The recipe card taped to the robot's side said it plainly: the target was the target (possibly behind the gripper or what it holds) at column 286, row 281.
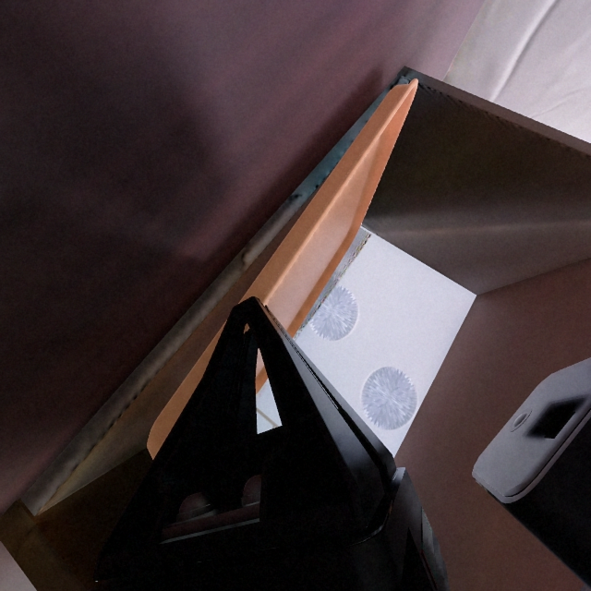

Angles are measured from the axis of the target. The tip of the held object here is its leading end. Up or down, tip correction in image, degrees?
Up 4°

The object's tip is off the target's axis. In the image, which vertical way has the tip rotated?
Down

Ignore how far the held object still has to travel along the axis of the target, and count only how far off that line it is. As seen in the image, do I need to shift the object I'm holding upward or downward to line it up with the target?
downward

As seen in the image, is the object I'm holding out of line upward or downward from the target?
upward
